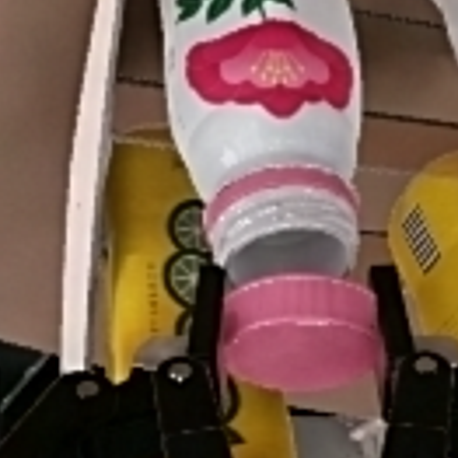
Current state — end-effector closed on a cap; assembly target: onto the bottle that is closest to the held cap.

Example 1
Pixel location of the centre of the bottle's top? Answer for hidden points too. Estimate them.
x=290, y=266
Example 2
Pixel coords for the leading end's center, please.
x=300, y=317
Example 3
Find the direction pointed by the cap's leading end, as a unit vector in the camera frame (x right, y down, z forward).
[-0.07, -0.70, 0.71]
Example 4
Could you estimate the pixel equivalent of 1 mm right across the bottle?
4.0
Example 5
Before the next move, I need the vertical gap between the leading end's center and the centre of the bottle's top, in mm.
12.9 mm
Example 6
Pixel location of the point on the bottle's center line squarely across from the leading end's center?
x=297, y=309
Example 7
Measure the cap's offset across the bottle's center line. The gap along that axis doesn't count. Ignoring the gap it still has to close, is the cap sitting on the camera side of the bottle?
No
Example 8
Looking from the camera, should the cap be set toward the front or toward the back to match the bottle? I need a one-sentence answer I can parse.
It should be set toward the front.
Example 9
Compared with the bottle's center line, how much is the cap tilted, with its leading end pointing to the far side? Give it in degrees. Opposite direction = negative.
-1
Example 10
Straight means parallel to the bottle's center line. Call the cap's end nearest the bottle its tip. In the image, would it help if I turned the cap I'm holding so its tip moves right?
No
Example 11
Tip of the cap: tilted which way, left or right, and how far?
7° to the right
